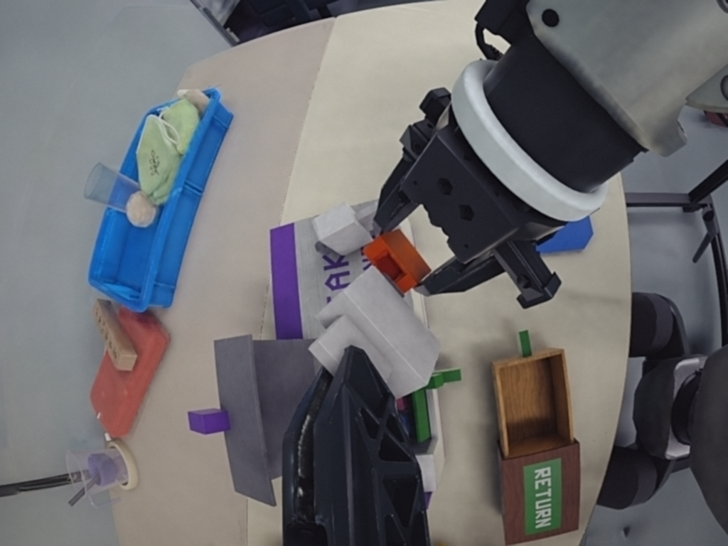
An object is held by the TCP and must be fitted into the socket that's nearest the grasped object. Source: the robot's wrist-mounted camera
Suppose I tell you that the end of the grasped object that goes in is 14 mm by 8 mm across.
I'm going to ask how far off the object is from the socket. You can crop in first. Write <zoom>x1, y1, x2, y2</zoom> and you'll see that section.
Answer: <zoom>300, 210, 470, 380</zoom>
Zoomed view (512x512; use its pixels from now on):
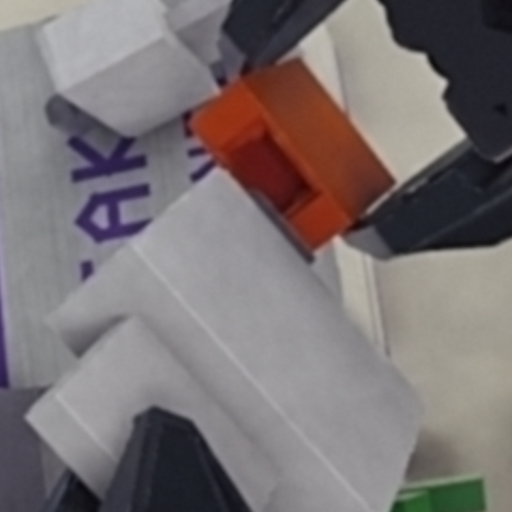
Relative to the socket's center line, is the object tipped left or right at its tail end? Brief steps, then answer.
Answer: Leading end at (273, 229)
50 mm back along its center line: (124, 409)
If it were straight, that would be at (86, 372)
The difference has a component of 36.1 px right
At about 8.08 px/mm, that's 36.1 / 8.08 = 4.5 mm
Its tail end leans asin(4.5 / 50) = 5° that way, so its leading end points left
Answer: right
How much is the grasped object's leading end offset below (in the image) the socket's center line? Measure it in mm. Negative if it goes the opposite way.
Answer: 1.7
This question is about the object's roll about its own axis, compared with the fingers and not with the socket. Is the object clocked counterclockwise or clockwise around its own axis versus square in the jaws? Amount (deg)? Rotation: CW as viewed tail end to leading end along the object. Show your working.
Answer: Across its leading end, its midline runs from (246, 198) to (300, 260)
Square in the fingers, that would run from (246, 198) to (301, 260)
So it's rolled about 0°
Answer: 0°
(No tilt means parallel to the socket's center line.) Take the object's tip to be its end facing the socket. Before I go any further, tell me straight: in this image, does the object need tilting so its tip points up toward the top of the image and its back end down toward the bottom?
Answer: No
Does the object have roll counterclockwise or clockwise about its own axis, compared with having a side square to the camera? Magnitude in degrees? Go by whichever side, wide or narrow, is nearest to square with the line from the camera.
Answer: 11° clockwise
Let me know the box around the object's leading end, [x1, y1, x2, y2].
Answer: [232, 186, 316, 271]
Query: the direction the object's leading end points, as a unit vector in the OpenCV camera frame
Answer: [0.39, -0.36, 0.85]
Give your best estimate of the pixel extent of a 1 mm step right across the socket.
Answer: 5.3
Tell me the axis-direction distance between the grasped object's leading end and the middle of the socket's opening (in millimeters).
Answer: 21.5
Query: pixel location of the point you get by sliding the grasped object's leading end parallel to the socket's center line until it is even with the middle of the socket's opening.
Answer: (324, 190)
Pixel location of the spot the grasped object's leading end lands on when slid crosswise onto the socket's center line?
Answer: (211, 207)
